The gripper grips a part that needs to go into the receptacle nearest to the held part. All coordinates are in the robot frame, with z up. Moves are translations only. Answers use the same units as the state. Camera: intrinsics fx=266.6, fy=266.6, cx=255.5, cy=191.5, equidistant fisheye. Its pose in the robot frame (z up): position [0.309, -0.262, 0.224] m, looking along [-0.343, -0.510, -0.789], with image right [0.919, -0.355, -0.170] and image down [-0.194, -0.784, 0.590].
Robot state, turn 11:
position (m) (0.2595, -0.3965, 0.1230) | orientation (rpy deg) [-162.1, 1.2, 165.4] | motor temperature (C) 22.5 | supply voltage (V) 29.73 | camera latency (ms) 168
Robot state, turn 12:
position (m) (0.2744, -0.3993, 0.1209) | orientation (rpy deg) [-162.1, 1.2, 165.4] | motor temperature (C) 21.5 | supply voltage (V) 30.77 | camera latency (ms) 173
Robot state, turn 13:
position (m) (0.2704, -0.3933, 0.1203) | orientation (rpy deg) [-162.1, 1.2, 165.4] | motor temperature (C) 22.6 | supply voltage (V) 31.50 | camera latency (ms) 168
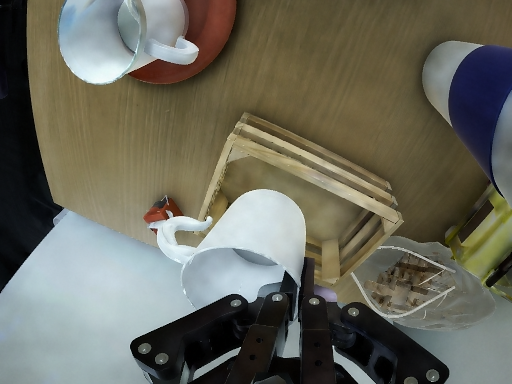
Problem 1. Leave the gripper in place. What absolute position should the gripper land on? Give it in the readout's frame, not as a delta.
(0.2704, -0.3933, 0.1203)
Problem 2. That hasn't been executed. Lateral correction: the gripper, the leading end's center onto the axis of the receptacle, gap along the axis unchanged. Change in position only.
(0.0179, -0.0171, 0.0000)
